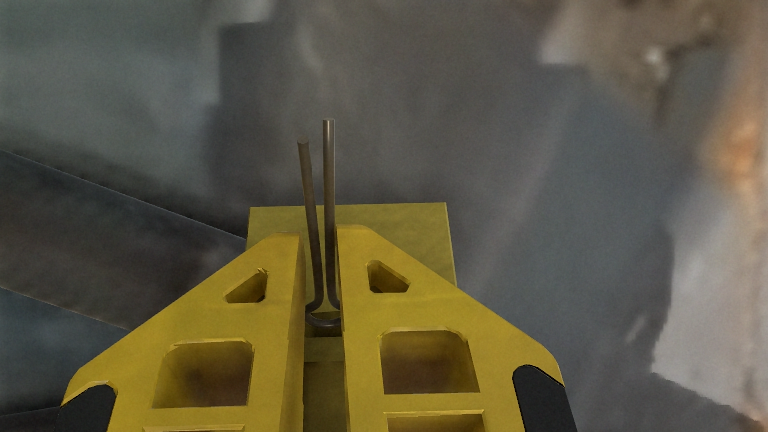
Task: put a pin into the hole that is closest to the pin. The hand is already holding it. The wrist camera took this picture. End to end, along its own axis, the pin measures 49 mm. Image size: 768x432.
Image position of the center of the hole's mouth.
(336, 323)
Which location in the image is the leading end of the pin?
(327, 326)
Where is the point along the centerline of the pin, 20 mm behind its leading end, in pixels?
(322, 258)
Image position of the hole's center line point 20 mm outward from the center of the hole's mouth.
(332, 240)
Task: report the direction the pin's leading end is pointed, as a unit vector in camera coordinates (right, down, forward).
[-0.02, 0.60, 0.80]
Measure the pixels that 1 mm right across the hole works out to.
5.9
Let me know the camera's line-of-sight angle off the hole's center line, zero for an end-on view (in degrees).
40°
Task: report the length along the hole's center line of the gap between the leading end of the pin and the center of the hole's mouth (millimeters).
2.8 mm
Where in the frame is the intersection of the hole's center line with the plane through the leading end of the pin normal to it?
(336, 313)
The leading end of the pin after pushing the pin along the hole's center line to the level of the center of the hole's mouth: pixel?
(328, 337)
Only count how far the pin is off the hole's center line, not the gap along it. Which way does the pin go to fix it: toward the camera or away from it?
Away from the camera, 2.8 mm.
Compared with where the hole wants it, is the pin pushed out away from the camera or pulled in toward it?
Pulled in
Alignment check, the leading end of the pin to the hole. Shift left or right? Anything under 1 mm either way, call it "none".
right
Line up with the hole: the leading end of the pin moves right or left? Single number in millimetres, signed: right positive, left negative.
1.5
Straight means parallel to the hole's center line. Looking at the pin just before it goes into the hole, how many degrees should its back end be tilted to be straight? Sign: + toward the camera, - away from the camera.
-9°
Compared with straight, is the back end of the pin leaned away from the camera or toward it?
Toward the camera
